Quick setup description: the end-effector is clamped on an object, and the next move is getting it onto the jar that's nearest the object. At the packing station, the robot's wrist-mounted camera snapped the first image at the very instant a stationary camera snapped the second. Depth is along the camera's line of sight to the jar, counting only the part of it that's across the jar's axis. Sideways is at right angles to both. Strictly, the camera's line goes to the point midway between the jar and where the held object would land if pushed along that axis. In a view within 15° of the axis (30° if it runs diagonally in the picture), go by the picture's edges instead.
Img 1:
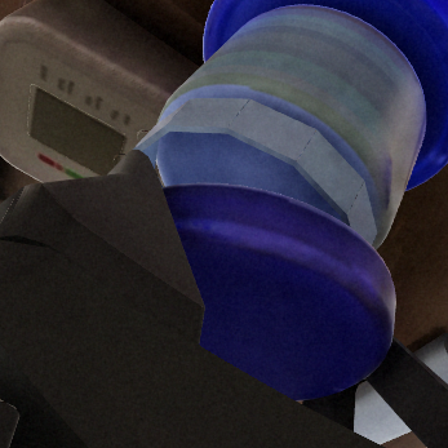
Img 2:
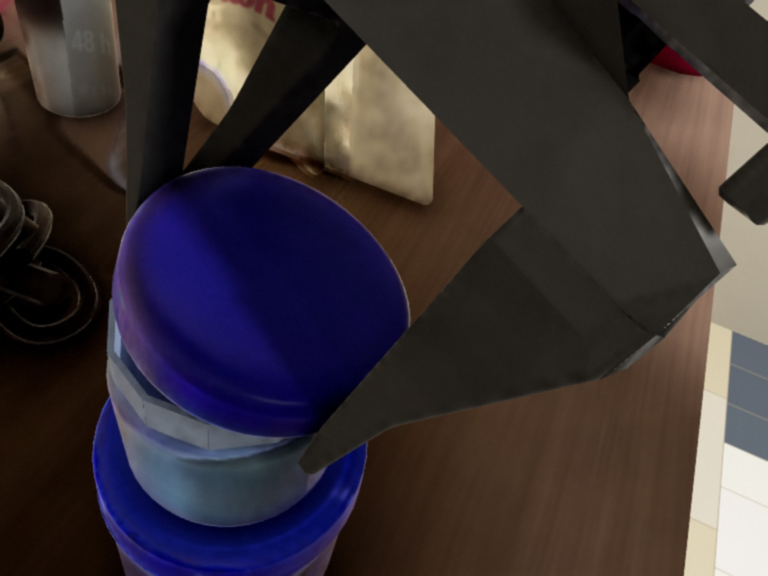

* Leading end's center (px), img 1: (245, 281)
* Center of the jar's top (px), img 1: (235, 230)
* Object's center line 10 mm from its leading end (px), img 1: (235, 321)
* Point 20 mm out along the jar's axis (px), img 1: (187, 299)
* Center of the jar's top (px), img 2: (234, 318)
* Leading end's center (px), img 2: (261, 312)
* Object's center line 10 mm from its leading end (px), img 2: (275, 284)
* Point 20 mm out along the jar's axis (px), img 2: (235, 254)
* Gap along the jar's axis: 8 mm
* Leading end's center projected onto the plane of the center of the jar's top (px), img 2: (259, 337)
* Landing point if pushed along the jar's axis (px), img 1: (264, 252)

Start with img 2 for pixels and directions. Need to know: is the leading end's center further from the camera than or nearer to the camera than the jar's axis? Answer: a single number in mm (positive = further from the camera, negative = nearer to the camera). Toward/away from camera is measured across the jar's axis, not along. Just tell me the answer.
-5

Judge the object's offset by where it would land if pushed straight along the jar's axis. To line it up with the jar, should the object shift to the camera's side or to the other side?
the other side

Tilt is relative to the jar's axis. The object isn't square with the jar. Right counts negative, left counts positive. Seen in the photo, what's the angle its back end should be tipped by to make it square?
14°

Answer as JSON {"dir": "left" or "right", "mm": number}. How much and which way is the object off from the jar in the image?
{"dir": "right", "mm": 6}

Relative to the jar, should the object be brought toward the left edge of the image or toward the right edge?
It should be brought toward the left edge.

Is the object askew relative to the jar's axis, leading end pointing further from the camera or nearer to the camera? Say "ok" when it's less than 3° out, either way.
Further

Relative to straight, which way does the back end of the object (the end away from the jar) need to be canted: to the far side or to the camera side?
Far side
